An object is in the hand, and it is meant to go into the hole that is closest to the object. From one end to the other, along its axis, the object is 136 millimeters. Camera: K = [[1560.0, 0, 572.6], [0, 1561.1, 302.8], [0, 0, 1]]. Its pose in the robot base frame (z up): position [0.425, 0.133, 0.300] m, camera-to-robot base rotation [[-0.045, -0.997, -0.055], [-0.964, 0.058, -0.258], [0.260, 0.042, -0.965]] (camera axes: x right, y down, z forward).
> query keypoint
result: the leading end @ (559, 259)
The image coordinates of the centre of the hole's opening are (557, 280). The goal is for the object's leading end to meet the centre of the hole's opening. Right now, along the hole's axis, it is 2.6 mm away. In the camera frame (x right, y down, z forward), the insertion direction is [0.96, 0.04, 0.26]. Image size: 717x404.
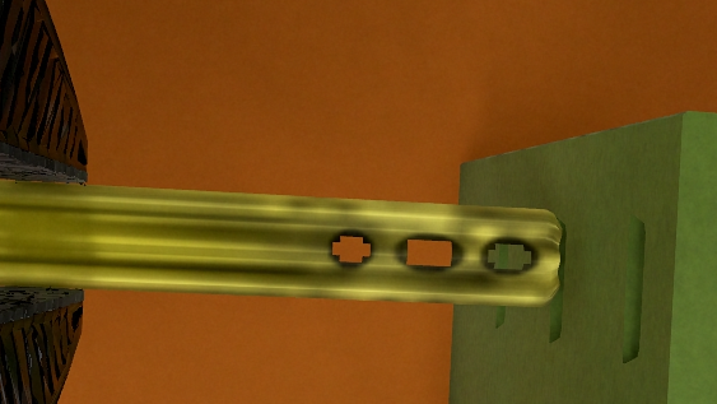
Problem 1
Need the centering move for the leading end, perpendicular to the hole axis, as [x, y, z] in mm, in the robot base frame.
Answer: [-3.1, 0.3, -10.4]
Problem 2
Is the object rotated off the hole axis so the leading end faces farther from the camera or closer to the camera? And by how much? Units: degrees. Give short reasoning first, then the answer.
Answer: If it were straight, the object would be seen about 75° from end-on
It's seen about 78° from end-on
Its rear end leans 78 - 75 = 3° farther from the camera, so its leading end points closer to the camera
=> 3° closer
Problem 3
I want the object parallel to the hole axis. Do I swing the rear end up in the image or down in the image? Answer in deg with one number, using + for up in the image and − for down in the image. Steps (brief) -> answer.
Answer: Leading end at (559, 259)
50 mm back along its center line: (185, 241)
If it were straight, that would be at (186, 240)
The difference has a component of 1.4 px down in the image
At about 7.7 px/mm, that's 1.4 / 7.7 = 0.2 mm
Its rear end leans asin(0.2 / 50) = 0° that way
=> 0
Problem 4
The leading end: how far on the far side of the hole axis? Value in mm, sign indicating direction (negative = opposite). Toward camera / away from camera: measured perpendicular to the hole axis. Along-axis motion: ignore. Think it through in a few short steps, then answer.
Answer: Leading end at (559, 259), hole at (557, 280)
Gap along the axis ≈ 2.6 mm
Pushed straight in, it lands at (577, 260)
Its miss has a component of 18.9 px closer to the camera
Scale that way ≈ 1.82 px/mm
Offset = 18.9 / 1.82 = 10.4 mm
=> -10.4
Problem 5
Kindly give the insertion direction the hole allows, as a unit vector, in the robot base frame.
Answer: [-0.10, -0.99, 0.00]
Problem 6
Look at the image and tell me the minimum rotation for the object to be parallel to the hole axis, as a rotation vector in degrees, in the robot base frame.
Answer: [2, 0, 0]
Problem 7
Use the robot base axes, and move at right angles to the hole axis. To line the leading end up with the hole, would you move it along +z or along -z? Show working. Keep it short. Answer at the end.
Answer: Move down in the image ≈ 3.1 mm, along [-0.99, 0.10, 0.01]
Move farther from the camera ≈ 10.4 mm, along [-0.01, 0.00, -1.00]
z: 3.1 × 0.01 + 10.4 × -1.0 = -10.4 mm
=> -z
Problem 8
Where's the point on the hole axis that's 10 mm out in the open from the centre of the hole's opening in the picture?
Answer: (490, 277)
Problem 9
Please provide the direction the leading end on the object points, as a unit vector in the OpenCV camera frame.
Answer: [0.97, 0.04, 0.22]
